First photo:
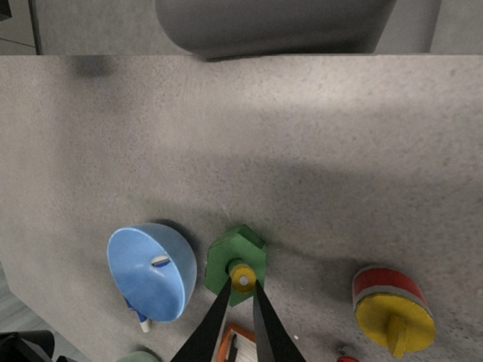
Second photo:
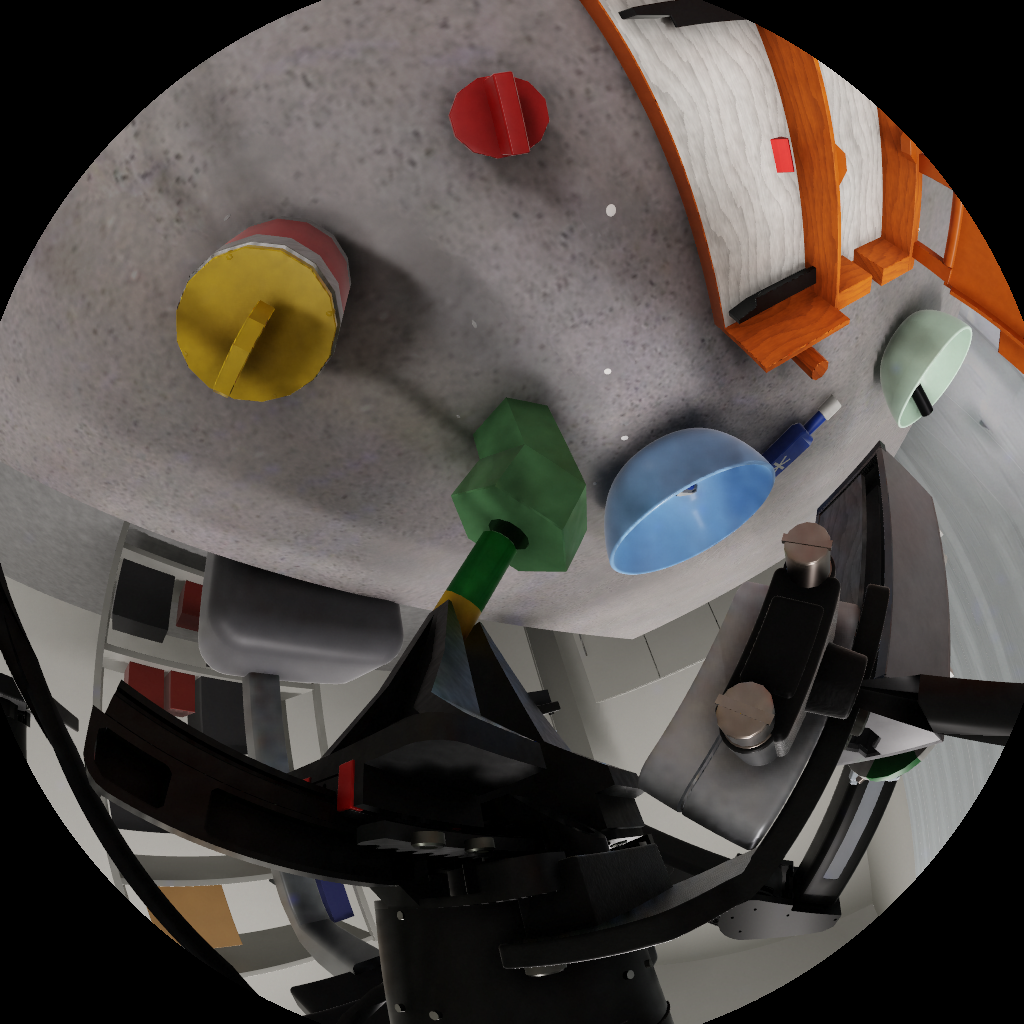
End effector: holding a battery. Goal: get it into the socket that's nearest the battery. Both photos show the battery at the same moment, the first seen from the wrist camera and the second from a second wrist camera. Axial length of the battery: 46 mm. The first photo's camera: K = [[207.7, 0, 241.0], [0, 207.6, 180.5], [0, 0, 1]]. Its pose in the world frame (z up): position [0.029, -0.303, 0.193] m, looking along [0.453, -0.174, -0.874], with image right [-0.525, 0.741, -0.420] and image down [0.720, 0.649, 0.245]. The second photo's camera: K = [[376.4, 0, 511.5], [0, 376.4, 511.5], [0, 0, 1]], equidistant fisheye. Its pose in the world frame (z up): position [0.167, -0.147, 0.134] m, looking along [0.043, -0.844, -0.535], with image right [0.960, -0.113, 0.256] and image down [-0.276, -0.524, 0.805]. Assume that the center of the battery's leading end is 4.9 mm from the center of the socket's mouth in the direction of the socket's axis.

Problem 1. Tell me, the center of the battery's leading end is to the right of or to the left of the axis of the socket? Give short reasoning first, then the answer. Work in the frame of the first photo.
Leading end at [238, 269], socket at [236, 269]
Gap along the axis ≈ 4.9 mm
Pushed straight in, it lands at [237, 268]
Its miss has a component of 1.6 px to the right
Scale that way ≈ 1.14 px/mm
Offset = 1.6 / 1.14 = 1.4 mm
Answer: Right
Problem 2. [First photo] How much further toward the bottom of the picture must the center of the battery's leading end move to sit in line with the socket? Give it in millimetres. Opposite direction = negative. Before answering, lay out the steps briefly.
Leading end at [238, 269], socket at [236, 269]
Gap along the axis ≈ 4.9 mm
Pushed straight in, it lands at [237, 268]
Its miss has a component of 0.6 px toward the top of the picture
Scale that way ≈ 1.22 px/mm
Offset = 0.6 / 1.22 = 0.5 mm
Answer: 0.5
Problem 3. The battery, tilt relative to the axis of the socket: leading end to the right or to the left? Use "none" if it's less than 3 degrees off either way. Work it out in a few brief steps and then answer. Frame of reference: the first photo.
Leading end at [238, 269]
30 mm back along its center line: [241, 276]
If it were straight, that would be at [243, 277]
The difference has a component of 1.6 px to the left
At about 1.39 px/mm, that's 1.6 / 1.39 = 1.2 mm
Its rear end leans asin(1.2 / 30) = 2° that way, so its leading end points to the right
Answer: none
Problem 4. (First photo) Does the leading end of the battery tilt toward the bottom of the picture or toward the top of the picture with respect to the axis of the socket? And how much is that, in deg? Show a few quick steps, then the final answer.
Leading end at [238, 269]
30 mm back along its center line: [241, 276]
If it were straight, that would be at [243, 277]
The difference has a component of 1.9 px toward the top of the picture
At about 1.51 px/mm, that's 1.9 / 1.51 = 1.3 mm
Its rear end leans asin(1.3 / 30) = 2° that way, so its leading end points toward the bottom of the picture
Answer: 2 degrees down
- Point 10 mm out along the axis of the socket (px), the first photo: [237, 271]
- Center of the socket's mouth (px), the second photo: [508, 534]
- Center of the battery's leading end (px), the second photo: [500, 541]
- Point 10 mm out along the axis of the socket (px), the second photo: [497, 552]
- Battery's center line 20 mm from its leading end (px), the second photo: [476, 579]
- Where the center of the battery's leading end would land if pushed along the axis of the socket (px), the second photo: [505, 532]
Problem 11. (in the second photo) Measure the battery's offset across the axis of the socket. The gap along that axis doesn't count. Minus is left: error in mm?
-1.5 mm
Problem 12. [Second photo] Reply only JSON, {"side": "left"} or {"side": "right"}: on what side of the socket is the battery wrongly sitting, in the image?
{"side": "left"}
